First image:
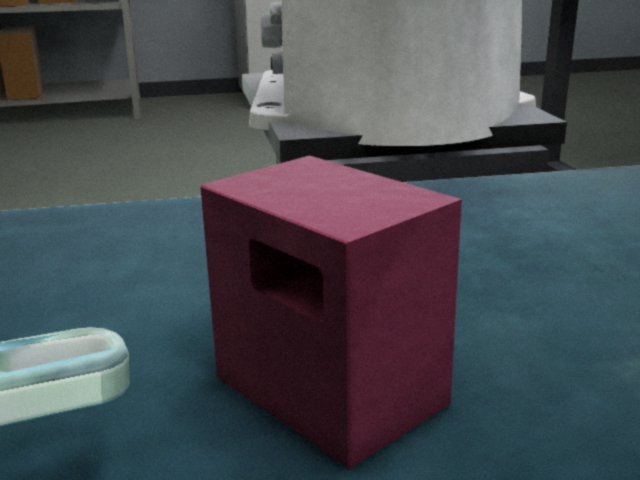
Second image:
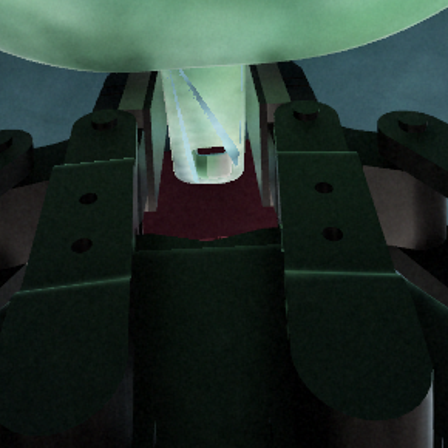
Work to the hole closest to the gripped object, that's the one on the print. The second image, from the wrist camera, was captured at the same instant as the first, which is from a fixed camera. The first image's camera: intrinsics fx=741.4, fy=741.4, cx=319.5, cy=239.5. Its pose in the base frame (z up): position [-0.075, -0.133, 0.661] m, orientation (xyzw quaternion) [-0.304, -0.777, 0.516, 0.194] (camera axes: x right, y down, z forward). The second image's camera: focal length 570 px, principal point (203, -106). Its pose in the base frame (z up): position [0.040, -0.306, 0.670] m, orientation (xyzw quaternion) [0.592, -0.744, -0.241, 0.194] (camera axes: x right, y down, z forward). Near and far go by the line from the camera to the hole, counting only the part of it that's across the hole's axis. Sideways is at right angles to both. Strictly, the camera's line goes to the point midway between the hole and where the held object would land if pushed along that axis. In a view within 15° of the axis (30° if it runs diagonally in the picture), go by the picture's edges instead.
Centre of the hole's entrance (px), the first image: (284, 279)
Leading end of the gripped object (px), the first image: (126, 356)
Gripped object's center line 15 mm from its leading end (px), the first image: (56, 370)
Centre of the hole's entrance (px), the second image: (196, 261)
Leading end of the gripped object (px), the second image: (210, 171)
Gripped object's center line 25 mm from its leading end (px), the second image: (208, 136)
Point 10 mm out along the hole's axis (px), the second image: (189, 248)
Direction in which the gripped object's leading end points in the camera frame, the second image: [0.03, 0.74, 0.67]
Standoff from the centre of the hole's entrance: 35.5 mm
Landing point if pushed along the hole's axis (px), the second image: (231, 221)
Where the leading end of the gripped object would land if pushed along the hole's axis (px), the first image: (252, 304)

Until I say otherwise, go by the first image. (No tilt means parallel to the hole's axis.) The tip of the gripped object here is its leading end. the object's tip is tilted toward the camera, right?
yes

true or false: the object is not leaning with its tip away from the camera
true

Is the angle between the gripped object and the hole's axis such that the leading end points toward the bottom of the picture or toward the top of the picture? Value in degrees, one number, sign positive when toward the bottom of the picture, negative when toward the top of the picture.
11

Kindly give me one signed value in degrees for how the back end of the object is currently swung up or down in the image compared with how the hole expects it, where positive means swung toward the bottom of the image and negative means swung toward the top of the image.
-11°

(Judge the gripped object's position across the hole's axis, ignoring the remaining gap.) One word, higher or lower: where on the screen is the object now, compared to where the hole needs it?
lower

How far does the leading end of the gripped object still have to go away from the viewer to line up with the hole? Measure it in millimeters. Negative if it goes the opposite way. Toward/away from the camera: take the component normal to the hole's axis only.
-17.5
